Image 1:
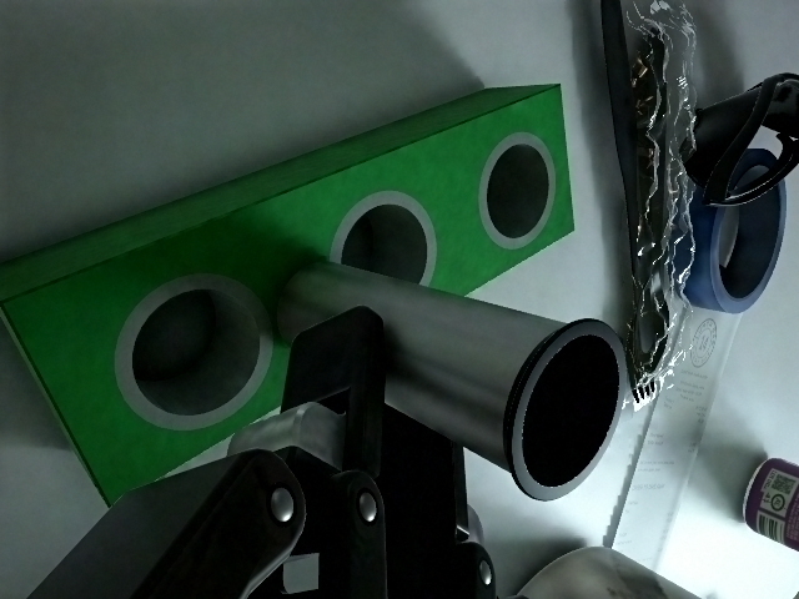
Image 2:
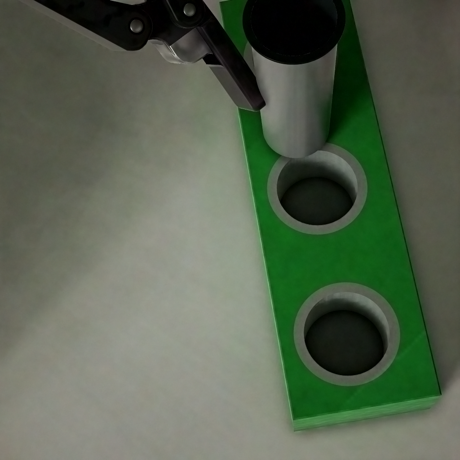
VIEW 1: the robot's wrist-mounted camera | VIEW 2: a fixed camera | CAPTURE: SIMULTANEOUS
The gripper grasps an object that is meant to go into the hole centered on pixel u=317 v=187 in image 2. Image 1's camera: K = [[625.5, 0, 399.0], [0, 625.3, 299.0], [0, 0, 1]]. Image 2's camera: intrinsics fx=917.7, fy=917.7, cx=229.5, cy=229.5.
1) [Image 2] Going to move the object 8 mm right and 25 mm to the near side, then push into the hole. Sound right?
Yes. It's already straight, so go ahead.
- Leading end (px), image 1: (319, 309)
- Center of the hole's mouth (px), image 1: (386, 258)
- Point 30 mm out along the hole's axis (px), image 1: (458, 277)
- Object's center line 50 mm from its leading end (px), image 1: (447, 360)
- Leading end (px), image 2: (295, 128)
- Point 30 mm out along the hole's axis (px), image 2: (318, 156)
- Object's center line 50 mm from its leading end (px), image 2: (294, 67)
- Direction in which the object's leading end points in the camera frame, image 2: [0.08, 0.32, 0.94]
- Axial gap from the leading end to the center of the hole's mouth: 2 mm
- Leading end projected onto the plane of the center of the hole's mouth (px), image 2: (296, 129)
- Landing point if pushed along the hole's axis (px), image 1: (316, 308)
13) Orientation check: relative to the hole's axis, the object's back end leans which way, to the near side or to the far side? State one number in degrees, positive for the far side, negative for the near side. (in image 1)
0
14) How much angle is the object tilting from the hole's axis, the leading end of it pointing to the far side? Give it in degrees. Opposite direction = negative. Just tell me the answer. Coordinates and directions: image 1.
0
